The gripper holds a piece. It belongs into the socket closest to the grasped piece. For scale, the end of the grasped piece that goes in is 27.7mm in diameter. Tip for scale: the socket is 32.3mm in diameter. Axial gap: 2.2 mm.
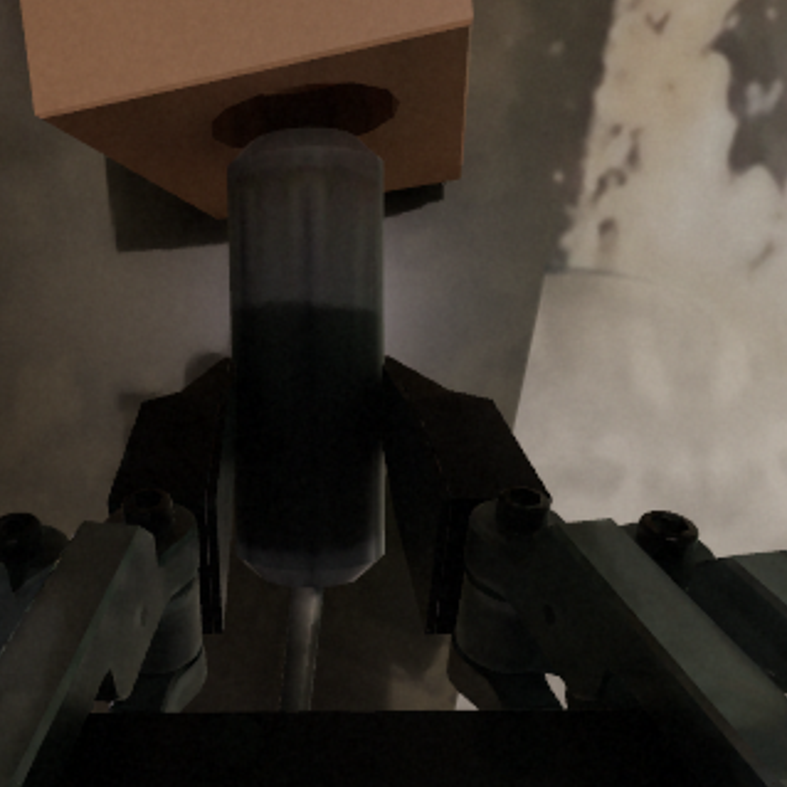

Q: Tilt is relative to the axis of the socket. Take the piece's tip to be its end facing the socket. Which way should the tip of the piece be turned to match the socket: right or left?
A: Left
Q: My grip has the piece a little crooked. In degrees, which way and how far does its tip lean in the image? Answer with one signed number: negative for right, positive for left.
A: -6°
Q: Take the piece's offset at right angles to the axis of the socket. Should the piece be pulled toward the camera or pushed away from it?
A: pulled
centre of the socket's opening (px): (303, 121)
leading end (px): (305, 143)
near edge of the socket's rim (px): (300, 85)
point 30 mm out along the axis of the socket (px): (320, 300)
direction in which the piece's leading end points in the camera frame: [0.00, -0.99, -0.11]
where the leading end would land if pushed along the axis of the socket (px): (303, 130)
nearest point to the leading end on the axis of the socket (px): (304, 134)
